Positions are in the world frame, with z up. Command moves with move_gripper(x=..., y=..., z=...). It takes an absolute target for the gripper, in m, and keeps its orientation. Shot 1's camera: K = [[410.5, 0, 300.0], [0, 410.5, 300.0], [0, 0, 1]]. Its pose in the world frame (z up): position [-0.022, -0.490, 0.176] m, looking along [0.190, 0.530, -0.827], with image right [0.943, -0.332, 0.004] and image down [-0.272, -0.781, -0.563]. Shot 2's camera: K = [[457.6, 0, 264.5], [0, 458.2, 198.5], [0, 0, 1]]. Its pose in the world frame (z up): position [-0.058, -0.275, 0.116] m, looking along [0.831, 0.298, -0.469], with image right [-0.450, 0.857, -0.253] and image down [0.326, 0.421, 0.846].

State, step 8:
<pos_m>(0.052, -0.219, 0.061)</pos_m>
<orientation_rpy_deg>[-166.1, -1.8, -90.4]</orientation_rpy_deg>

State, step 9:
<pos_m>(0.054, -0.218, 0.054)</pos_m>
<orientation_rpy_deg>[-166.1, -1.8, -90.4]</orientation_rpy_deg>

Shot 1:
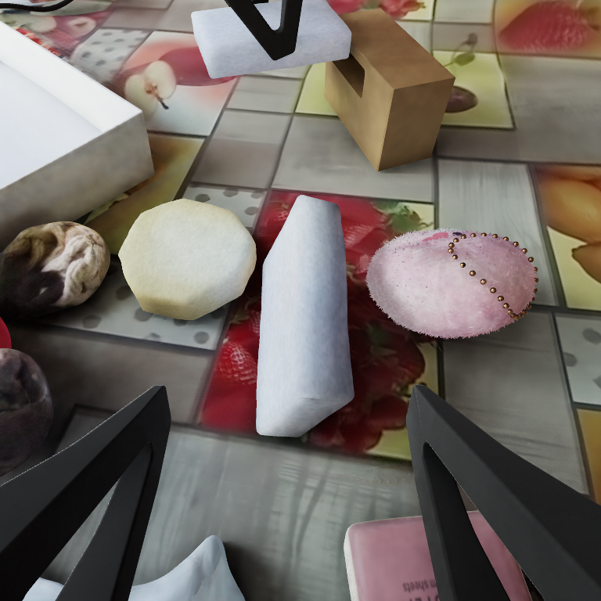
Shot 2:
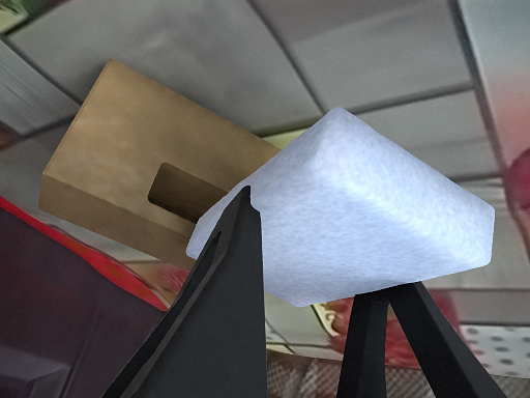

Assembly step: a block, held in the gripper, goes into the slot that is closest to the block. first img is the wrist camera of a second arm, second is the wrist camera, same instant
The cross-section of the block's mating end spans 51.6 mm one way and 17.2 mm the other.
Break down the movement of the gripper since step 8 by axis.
(0.002, 0.001, -0.007)
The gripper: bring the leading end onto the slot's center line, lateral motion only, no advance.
move_gripper(x=0.054, y=-0.237, z=0.038)
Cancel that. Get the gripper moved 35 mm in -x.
move_gripper(x=0.019, y=-0.218, z=0.054)
